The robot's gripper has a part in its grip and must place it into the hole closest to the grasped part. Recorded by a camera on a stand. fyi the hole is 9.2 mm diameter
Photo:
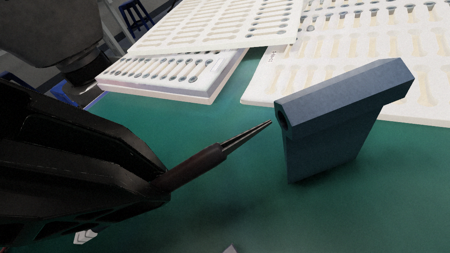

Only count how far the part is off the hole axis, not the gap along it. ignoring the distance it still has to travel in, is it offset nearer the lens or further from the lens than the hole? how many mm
nearer the lens, 5.8 mm
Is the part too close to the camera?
Yes.
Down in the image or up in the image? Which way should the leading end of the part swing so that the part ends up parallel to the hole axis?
Down
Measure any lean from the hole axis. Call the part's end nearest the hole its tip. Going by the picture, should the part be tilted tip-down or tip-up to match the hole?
tip-down
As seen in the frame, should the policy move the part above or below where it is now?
Below
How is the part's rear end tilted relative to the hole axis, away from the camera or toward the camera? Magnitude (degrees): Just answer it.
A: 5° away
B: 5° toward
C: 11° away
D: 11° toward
C
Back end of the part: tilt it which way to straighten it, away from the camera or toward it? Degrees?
Toward the camera, 11°
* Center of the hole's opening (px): (282, 120)
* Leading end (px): (271, 120)
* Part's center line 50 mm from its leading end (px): (170, 181)
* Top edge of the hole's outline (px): (278, 110)
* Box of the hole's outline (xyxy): [277, 110, 288, 131]
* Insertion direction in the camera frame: [0.93, -0.37, -0.03]
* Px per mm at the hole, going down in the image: 2.4
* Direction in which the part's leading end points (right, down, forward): [0.83, -0.52, -0.20]
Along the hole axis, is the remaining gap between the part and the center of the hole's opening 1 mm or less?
No
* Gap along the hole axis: 5.5 mm
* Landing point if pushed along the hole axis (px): (285, 115)
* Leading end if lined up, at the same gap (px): (270, 125)
